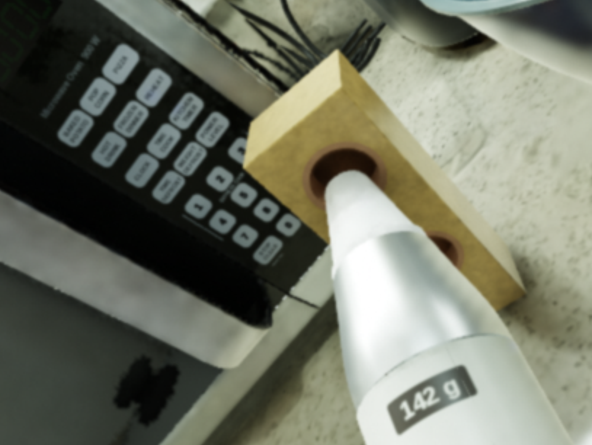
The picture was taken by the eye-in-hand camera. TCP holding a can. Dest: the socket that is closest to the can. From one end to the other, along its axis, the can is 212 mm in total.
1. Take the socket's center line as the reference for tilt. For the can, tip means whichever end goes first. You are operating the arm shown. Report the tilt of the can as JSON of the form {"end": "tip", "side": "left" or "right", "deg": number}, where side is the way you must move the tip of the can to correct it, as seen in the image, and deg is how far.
{"end": "tip", "side": "right", "deg": 15}
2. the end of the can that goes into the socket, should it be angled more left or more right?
right
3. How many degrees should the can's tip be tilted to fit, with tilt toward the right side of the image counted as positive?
15°
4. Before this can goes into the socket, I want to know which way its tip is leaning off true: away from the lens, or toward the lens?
Toward the lens
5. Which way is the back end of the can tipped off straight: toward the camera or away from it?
The back end is tipped away from the camera.
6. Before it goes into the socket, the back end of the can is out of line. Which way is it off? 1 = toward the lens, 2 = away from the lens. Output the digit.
2
